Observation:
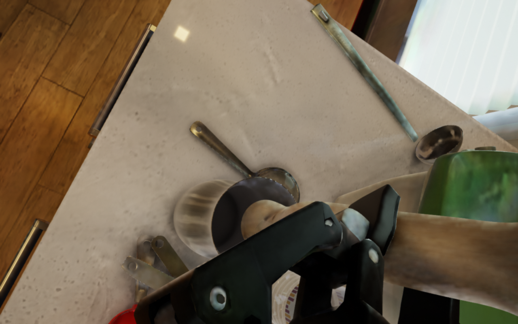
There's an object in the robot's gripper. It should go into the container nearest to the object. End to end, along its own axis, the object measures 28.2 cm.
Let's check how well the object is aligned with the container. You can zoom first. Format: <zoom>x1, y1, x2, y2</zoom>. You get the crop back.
<zoom>170, 150, 330, 310</zoom>
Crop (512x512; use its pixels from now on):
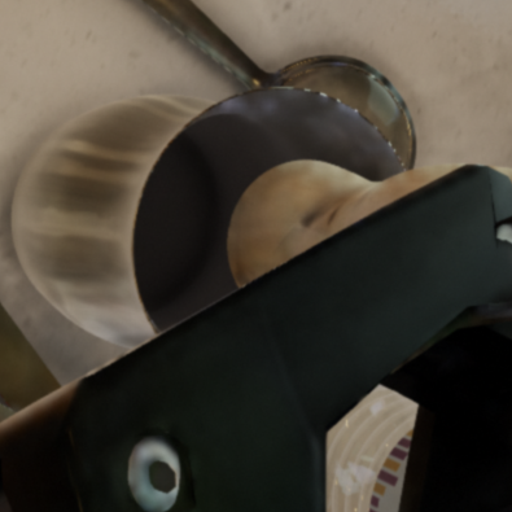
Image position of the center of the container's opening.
(282, 241)
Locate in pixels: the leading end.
(304, 242)
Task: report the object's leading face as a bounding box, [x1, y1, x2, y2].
[226, 160, 380, 324]
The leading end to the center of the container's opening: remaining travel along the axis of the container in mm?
3 mm
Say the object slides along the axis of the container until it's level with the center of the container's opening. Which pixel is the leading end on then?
(300, 241)
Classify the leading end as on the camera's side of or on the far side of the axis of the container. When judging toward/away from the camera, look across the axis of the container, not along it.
Far side
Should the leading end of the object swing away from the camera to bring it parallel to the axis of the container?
No
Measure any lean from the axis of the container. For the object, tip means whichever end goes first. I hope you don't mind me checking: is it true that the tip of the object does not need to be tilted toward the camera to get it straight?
No
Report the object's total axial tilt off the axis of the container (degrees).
6°
